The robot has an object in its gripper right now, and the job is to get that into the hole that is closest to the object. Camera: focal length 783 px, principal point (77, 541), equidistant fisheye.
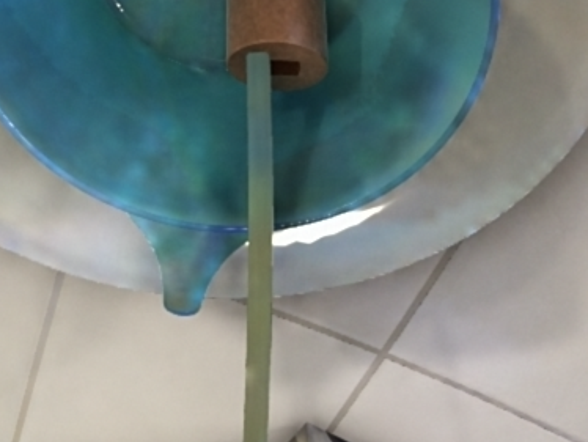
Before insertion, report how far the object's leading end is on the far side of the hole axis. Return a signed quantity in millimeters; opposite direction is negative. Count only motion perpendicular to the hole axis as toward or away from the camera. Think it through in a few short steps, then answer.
Leading end at (257, 53), hole at (277, 67)
Gap along the axis ≈ 0.7 mm
Pushed straight in, it lands at (257, 51)
Its miss has a component of 16.0 px towards the camera
Scale that way ≈ 2.41 px/mm
Offset = 16.0 / 2.41 = 6.6 mm
So: -6.6

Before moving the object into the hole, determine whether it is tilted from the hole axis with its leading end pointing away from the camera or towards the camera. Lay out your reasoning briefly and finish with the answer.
Leading end at (257, 53)
50 mm back along its center line: (259, 291)
If it were straight, that would be at (254, 284)
The difference has a component of 8.5 px away from the camera
At about 1.34 px/mm, that's 8.5 / 1.34 = 6.3 mm
Its rear end leans asin(6.3 / 50) = 7° that way, so its leading end points towards the camera
So: Towards
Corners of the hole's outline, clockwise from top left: (253, 59), (300, 61), (299, 76), (254, 74)
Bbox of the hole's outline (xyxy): [253, 59, 300, 76]
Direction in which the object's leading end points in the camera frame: [0.02, -0.98, -0.20]
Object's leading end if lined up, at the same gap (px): (277, 70)
